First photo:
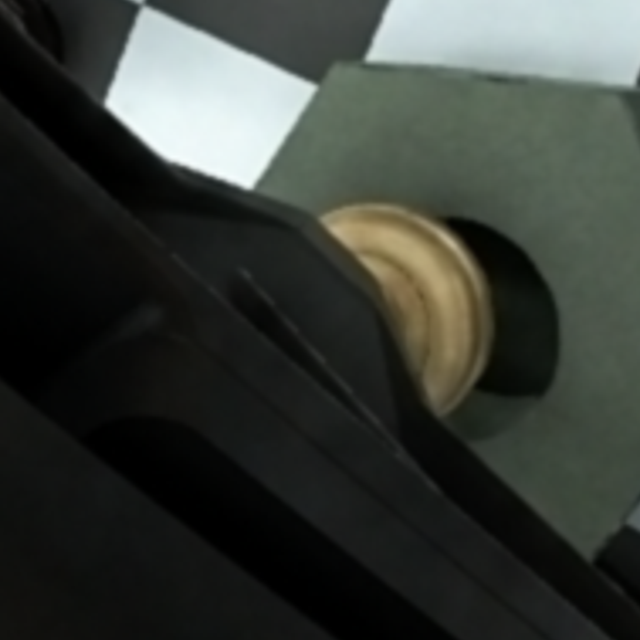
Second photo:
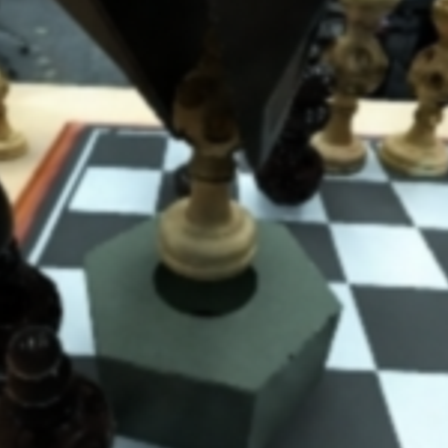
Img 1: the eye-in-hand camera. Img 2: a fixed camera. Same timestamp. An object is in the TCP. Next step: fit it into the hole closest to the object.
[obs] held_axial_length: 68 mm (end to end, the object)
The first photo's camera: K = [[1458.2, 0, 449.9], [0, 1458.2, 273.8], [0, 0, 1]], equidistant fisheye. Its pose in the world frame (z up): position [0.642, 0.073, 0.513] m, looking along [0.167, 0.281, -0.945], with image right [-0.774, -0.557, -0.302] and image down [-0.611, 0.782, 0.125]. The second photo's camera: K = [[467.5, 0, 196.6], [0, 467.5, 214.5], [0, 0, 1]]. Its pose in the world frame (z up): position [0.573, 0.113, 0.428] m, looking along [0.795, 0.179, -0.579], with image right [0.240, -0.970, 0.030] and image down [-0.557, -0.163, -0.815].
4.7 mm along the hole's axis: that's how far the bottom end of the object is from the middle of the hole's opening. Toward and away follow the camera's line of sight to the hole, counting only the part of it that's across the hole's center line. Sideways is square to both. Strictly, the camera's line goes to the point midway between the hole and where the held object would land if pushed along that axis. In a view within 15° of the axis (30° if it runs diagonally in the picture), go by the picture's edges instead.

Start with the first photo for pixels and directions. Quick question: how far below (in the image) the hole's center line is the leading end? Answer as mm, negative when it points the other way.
-5.2

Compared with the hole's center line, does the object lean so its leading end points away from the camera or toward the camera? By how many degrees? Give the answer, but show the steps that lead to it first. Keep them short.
Leading end at (390, 313)
10 mm back along its center line: (362, 325)
If it were straight, that would be at (361, 325)
The difference has a component of 0.7 px toward the camera
At about 7.68 px/mm, that's 0.7 / 7.68 = 0.1 mm
Its rear end leans asin(0.1 / 10) = 1° that way, so its leading end points away from the camera
So: away, 1°

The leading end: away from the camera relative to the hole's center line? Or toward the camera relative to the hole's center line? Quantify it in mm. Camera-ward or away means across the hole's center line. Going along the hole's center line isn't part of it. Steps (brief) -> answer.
The first photo: leading end at (390, 313), hole at (448, 330)
The second photo: leading end at (206, 249), hole at (206, 277)
Let g be the gap along the axis, d the offset away from the first photo's camera, and s the offset downward in the first photo
s ≈ -5.2 mm
In the first photo it looks 5.5 mm out along the axis: 0.34 g + 0.94 d + 0.04 s = 5.5
In the second photo it looks 8.1 mm out along the axis: 0.73 g + 0.42 d - 0.54 s = 8.1
Solving: g = 4.7 mm, d = 4.4 mm
So: away, 4.4 mm
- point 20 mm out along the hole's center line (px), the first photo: (396, 358)
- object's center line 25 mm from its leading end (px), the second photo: (212, 174)
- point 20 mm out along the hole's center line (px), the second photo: (209, 220)
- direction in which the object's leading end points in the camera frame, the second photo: [-0.04, 0.81, 0.58]
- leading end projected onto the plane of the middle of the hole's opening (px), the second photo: (206, 261)
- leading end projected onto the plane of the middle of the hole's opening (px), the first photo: (402, 307)

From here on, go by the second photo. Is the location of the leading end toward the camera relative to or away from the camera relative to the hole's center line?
away

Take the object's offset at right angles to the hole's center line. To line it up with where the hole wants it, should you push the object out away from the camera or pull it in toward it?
Pull in
